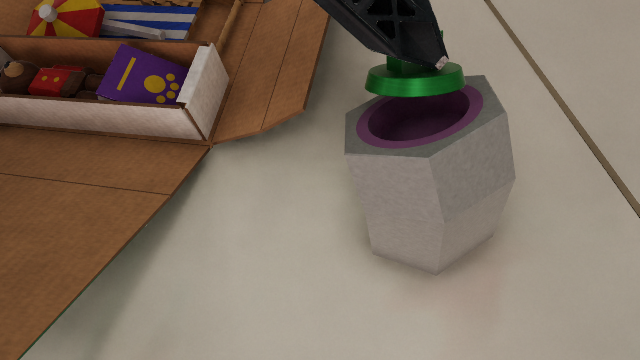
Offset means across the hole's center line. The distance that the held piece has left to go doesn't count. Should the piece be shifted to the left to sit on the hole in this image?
Yes
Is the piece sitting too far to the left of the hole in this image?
No
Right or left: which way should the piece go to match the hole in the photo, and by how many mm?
Left, 1 mm
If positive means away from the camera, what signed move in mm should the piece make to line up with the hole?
-5 mm
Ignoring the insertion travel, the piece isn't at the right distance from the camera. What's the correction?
Bring it closer to the camera.
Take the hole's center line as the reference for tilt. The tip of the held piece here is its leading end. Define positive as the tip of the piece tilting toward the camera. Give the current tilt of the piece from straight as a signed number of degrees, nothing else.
11
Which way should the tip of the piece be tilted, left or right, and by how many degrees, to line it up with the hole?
Right, 13 degrees
